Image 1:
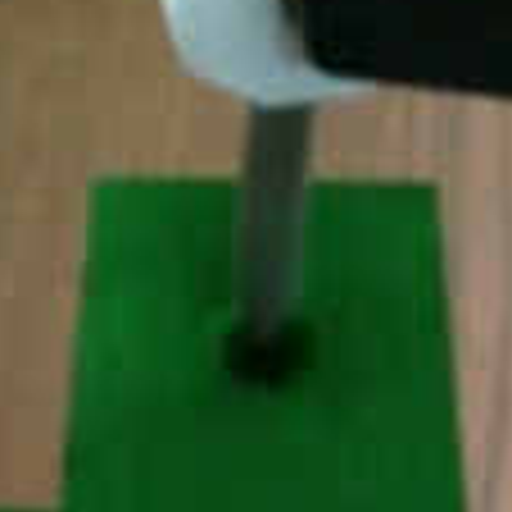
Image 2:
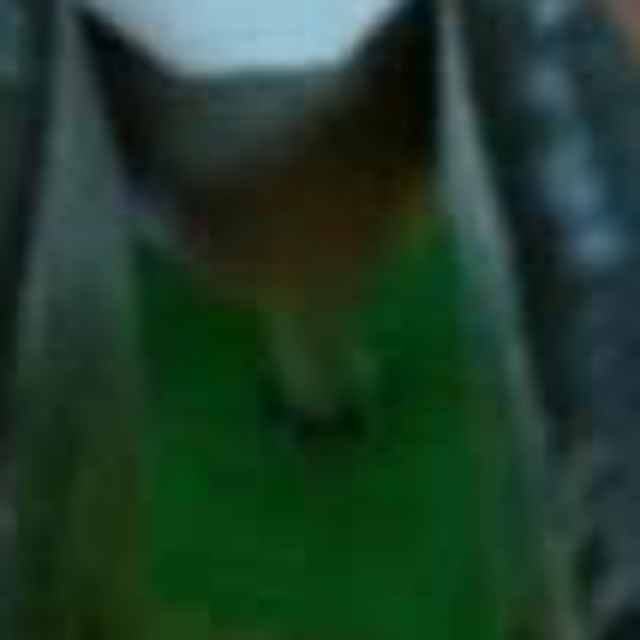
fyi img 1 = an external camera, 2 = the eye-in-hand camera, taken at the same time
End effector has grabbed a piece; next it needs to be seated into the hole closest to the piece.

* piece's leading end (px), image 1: (263, 331)
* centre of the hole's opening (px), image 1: (259, 342)
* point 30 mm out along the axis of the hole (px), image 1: (252, 68)
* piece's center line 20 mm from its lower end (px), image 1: (276, 153)
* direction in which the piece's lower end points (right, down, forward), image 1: [0.10, 0.73, 0.68]
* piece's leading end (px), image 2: (326, 405)
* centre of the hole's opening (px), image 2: (326, 409)
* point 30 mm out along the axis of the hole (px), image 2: (282, 154)
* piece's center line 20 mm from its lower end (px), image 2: (305, 266)
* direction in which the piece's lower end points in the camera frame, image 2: [0.13, 0.45, 0.88]
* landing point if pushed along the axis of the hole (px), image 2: (327, 413)
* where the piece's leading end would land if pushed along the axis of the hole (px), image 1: (263, 341)
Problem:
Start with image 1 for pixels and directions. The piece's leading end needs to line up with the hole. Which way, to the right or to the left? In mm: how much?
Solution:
0.3 mm left
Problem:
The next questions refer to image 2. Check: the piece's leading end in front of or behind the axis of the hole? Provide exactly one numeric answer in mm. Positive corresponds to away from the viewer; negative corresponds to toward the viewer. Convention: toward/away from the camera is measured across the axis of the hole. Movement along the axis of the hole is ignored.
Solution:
-0.3
